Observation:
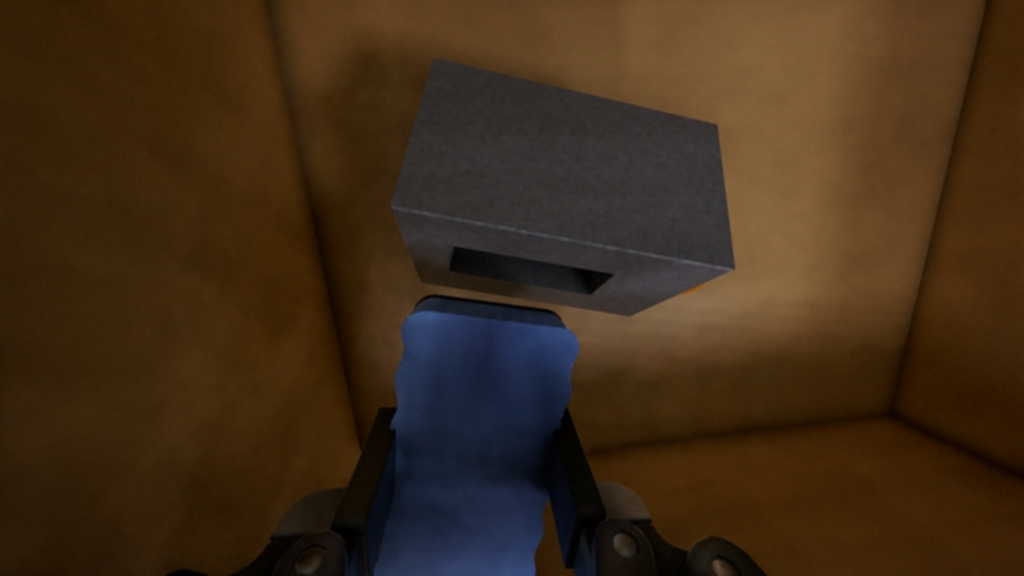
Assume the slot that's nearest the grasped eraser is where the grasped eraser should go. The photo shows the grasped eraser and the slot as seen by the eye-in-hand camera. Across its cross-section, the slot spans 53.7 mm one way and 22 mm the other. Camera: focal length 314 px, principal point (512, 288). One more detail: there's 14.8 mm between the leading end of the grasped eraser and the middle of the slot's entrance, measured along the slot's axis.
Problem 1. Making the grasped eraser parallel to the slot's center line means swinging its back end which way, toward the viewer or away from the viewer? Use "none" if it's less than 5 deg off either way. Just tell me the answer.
Toward

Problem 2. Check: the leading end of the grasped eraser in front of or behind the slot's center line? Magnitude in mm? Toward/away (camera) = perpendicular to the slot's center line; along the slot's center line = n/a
In front, 3.4 mm

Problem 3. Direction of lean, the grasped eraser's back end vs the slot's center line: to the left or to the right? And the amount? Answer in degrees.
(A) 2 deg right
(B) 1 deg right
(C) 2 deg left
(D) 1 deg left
C

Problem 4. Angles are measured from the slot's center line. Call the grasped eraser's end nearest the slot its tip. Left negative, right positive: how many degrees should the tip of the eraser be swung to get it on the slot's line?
-2°

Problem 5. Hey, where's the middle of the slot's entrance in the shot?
(527, 272)

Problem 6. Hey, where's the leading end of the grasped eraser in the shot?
(495, 308)

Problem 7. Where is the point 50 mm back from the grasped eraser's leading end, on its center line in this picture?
(473, 451)

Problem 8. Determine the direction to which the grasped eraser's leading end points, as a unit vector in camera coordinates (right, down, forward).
[0.16, -0.98, -0.15]

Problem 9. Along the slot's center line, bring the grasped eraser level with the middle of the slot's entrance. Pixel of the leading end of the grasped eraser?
(501, 265)

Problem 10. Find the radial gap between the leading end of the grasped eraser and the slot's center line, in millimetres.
9.5 mm
